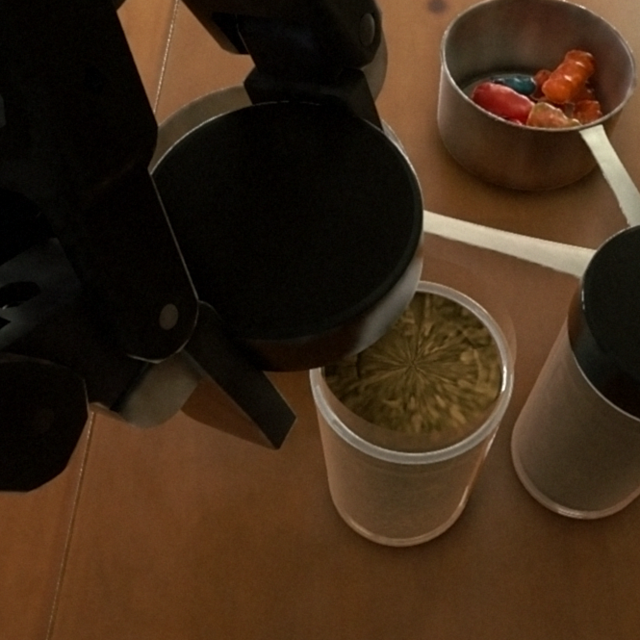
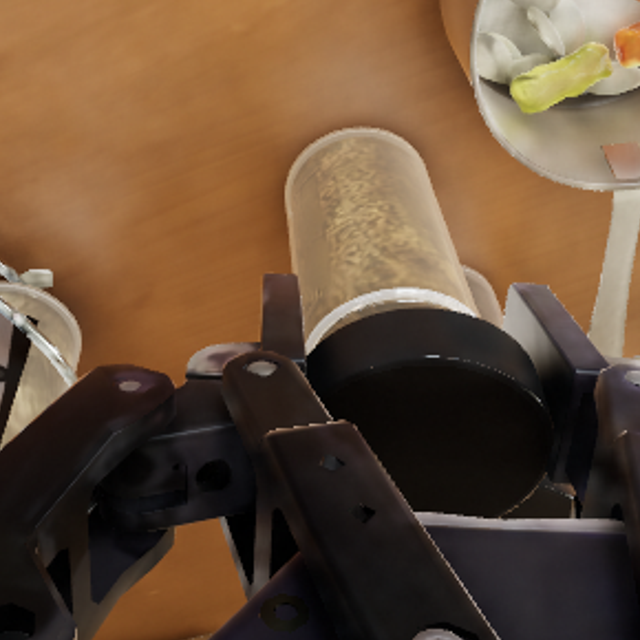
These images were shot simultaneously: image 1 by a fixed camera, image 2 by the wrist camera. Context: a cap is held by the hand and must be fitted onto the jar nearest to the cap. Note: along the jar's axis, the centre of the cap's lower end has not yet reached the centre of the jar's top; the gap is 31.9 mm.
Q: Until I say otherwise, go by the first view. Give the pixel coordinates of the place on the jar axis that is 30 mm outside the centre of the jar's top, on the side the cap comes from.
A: (422, 284)
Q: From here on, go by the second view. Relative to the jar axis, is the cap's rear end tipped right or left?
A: left
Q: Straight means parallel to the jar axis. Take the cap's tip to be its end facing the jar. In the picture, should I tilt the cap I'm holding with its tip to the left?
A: Yes
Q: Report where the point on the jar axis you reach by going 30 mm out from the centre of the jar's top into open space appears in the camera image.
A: (419, 474)
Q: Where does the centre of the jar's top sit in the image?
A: (395, 367)
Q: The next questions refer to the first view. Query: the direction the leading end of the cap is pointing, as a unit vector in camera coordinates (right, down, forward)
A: [-0.03, 0.41, 0.91]
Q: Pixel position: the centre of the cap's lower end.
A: (292, 252)
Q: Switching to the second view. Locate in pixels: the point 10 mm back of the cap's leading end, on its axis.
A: (418, 445)
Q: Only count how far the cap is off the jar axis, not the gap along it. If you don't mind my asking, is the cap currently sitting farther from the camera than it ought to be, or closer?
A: closer
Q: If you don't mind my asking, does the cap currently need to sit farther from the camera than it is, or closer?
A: farther
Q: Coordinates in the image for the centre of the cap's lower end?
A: (412, 402)
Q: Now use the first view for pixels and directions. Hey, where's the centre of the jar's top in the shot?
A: (413, 363)
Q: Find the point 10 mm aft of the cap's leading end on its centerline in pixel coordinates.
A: (282, 218)
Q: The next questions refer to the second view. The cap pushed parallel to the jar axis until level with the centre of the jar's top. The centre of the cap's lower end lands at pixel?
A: (386, 291)
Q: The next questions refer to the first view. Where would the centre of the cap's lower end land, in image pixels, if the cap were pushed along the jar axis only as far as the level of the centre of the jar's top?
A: (307, 341)
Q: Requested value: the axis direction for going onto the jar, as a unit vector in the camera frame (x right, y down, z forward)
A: [-0.07, 0.47, 0.88]
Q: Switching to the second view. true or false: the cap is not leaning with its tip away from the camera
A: false
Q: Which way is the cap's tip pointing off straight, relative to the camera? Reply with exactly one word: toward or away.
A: away
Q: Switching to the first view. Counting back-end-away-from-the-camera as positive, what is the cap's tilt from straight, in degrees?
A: -3.3 degrees
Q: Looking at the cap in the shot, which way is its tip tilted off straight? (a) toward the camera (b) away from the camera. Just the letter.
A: b
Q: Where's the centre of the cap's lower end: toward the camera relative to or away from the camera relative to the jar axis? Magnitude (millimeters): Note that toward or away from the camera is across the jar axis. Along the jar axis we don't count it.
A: away, 5.8 mm
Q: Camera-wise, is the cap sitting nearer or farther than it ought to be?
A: farther
